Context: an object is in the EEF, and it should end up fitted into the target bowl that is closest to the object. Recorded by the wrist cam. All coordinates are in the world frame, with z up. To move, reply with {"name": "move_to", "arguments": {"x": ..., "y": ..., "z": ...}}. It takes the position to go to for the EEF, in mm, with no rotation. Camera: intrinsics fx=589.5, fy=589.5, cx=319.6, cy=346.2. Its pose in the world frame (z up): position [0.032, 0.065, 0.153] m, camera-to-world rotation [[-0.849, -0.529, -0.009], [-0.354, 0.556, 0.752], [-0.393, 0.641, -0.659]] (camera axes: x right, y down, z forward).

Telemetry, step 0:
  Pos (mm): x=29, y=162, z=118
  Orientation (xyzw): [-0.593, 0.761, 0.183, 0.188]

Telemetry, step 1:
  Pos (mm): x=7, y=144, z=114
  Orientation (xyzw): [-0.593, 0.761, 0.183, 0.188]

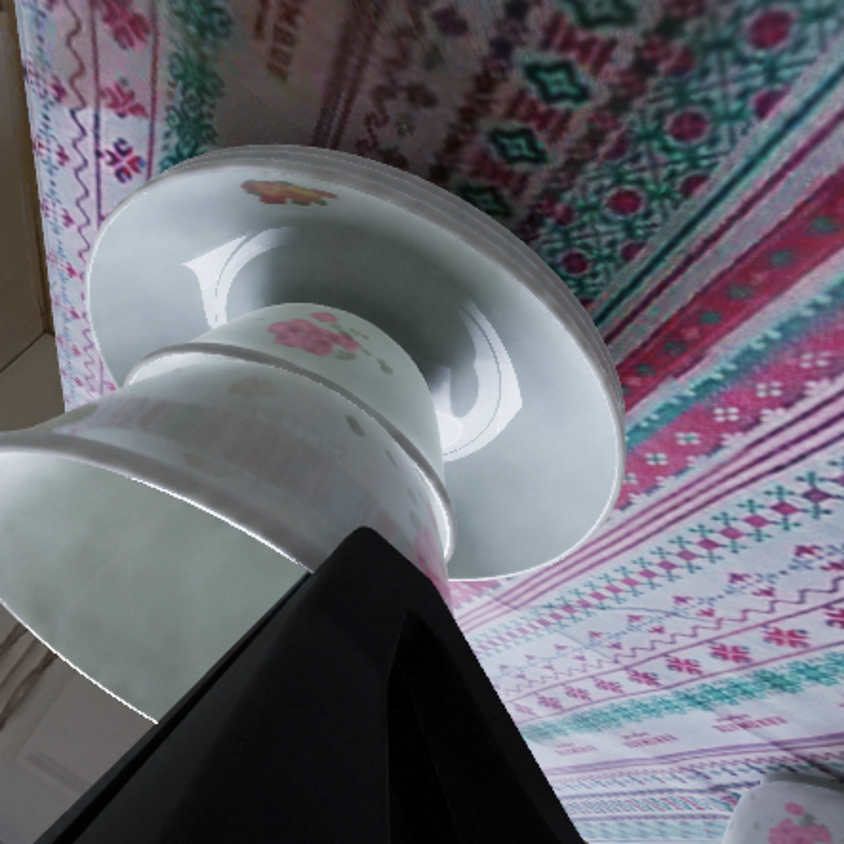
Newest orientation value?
[-0.593, 0.761, 0.183, 0.188]

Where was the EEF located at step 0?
x=29, y=162, z=118
